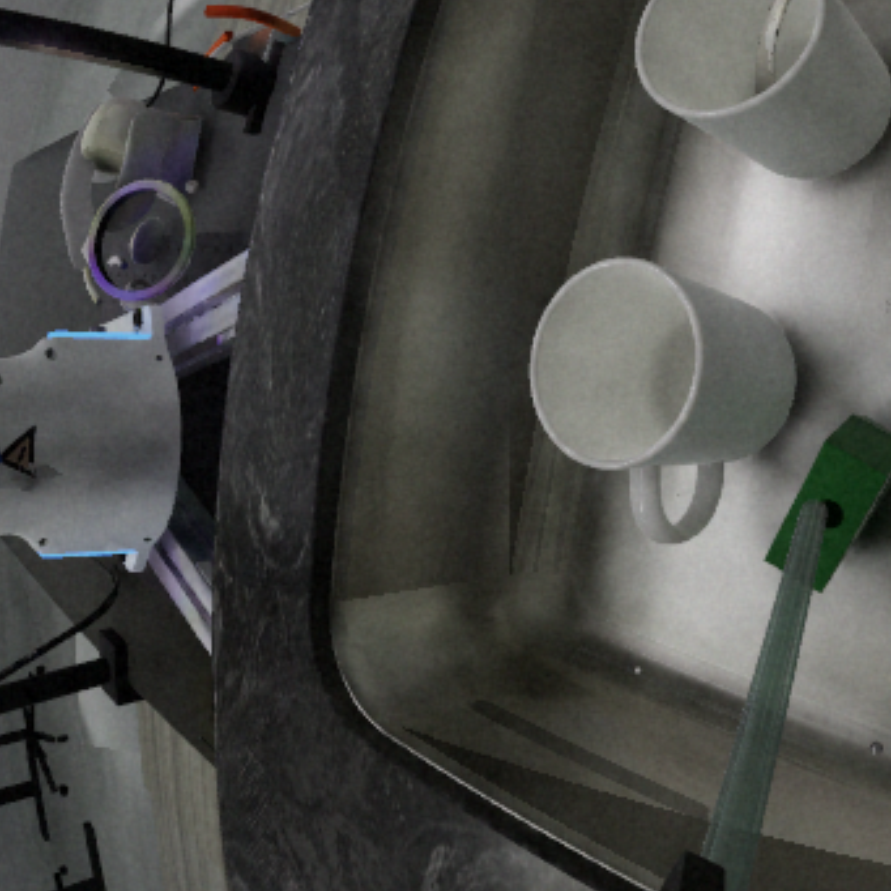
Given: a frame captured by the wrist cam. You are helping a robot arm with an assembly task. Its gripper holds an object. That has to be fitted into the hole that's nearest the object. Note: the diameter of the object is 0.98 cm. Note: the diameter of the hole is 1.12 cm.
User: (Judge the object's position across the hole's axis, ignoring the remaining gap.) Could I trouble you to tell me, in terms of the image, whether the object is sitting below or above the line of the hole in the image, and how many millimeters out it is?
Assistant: Above, 1.8 mm

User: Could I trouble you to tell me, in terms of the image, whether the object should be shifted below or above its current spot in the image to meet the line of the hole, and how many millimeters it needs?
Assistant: Below, 1.8 mm

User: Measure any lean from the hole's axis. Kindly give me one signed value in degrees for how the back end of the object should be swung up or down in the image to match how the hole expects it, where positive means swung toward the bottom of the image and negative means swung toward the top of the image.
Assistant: -1.5°

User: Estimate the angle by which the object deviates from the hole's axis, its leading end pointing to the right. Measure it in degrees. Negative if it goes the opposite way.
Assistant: -10.8

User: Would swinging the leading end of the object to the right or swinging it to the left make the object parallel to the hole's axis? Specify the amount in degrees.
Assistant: Right, 10.8 degrees

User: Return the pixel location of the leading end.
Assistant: (814,512)

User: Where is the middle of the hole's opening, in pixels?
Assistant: (828,514)

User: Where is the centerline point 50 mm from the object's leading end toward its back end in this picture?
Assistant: (799,573)

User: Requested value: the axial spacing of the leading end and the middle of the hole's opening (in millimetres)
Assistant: 4.4 mm

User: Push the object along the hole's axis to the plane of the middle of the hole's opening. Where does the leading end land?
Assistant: (817,508)

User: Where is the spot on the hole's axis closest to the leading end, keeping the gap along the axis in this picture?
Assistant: (825,518)
